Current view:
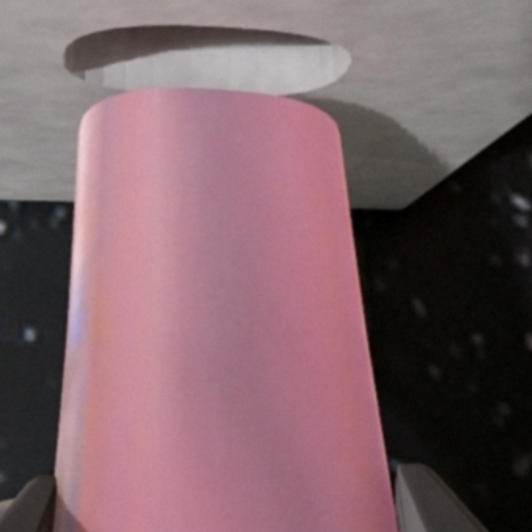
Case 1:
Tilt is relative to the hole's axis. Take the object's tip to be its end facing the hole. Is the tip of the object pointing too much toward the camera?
No
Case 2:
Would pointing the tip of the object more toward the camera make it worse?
No
